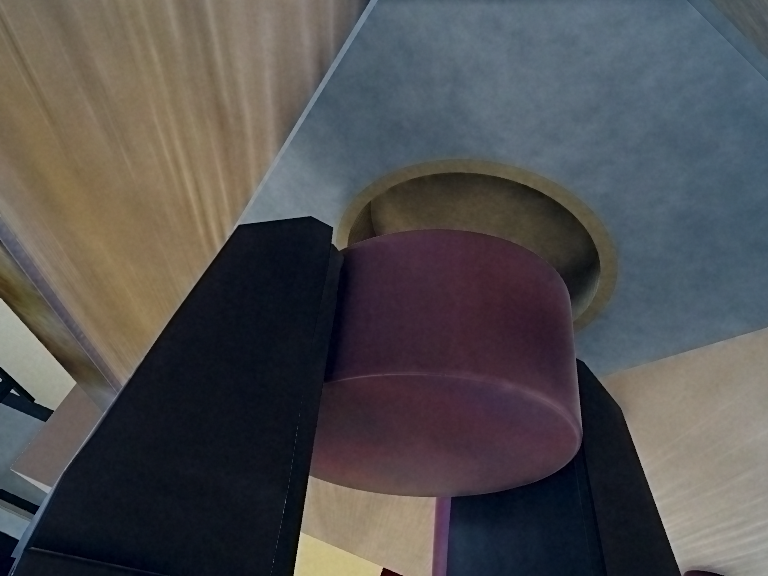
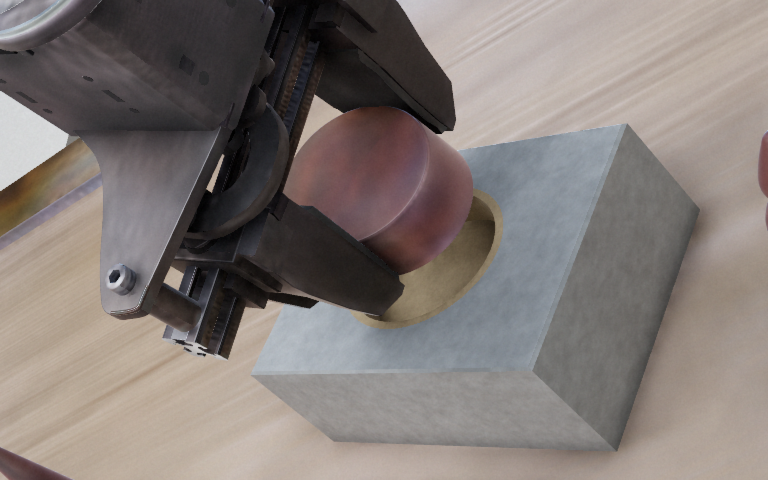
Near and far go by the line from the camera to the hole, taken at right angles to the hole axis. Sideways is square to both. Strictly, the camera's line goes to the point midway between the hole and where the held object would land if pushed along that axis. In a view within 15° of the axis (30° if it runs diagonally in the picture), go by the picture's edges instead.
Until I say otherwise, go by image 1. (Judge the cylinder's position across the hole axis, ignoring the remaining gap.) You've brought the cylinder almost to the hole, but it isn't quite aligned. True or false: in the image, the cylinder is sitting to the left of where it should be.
True
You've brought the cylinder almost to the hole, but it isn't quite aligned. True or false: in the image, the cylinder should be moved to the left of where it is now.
False
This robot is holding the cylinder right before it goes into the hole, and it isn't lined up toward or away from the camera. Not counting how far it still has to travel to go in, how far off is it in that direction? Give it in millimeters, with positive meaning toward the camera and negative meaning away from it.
+3.6 mm
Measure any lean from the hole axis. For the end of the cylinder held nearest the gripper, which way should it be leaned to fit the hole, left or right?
left
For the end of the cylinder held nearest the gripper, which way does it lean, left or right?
right
